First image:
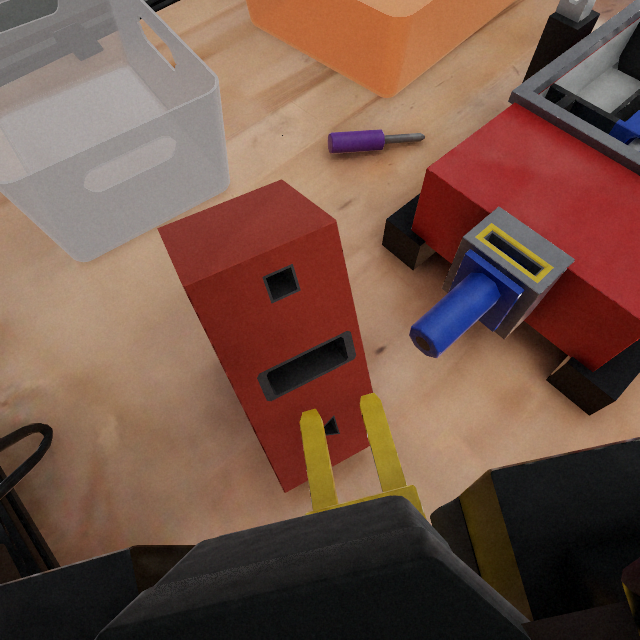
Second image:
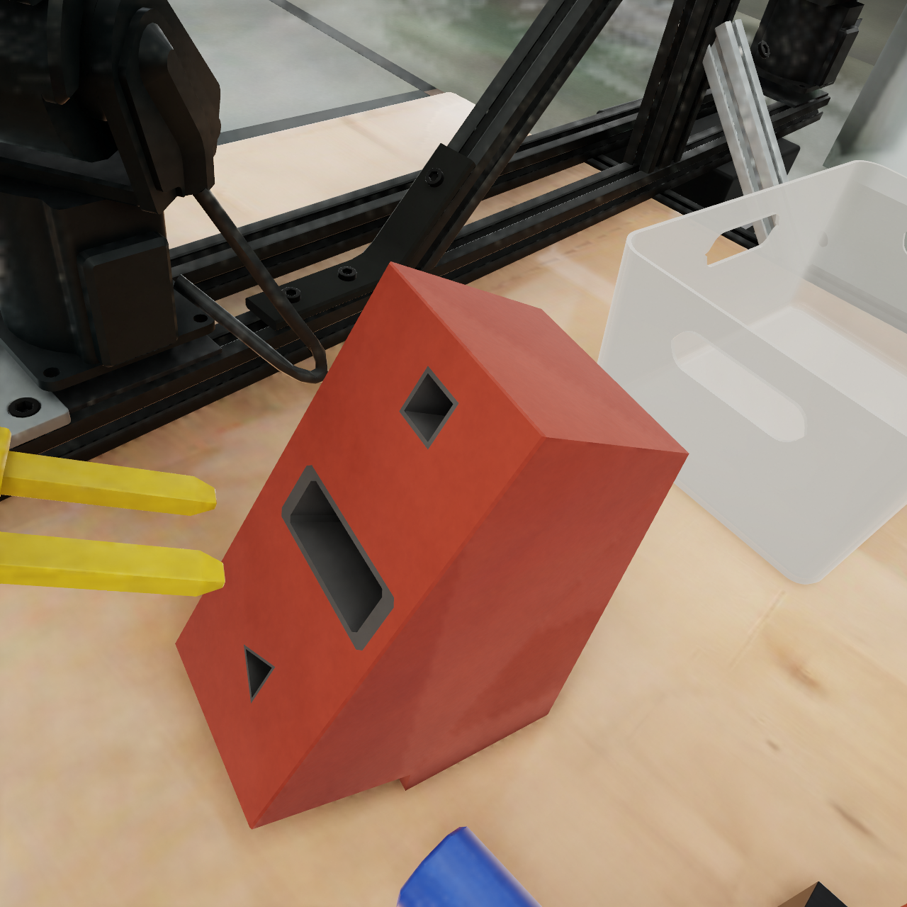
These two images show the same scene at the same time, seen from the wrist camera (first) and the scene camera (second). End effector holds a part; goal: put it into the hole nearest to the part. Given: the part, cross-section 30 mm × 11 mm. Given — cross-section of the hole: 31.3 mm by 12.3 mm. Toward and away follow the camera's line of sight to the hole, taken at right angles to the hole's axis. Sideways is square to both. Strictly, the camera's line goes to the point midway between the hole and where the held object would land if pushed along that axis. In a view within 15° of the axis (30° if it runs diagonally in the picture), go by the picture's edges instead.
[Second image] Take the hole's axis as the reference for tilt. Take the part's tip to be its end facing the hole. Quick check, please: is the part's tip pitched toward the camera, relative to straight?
Yes
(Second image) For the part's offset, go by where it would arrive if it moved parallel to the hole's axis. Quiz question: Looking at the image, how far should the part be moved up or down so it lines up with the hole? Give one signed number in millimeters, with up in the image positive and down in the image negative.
-4 mm
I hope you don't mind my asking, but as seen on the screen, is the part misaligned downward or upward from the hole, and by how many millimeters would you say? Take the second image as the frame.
Upward, 4 mm
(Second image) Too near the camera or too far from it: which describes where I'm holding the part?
Too near the camera.
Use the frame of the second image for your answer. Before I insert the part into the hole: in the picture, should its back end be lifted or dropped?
Dropped
